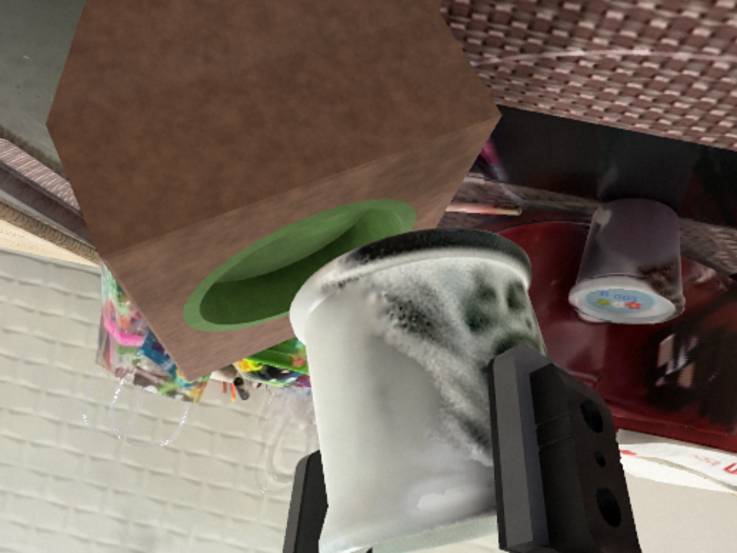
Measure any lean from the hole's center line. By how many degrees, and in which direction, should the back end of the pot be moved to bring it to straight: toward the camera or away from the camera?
13°, away from the camera
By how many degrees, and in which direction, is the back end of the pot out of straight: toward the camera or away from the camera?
13°, toward the camera
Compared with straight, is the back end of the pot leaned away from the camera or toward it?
Toward the camera
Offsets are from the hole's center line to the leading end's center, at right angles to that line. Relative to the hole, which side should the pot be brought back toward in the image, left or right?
Left
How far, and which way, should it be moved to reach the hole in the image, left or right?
23.7 mm left
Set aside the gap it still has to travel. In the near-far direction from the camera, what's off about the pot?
It's too near the camera.
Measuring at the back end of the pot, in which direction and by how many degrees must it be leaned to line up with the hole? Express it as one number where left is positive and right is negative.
-14°
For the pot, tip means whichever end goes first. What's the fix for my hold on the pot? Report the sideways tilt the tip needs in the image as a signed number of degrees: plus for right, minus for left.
-14°
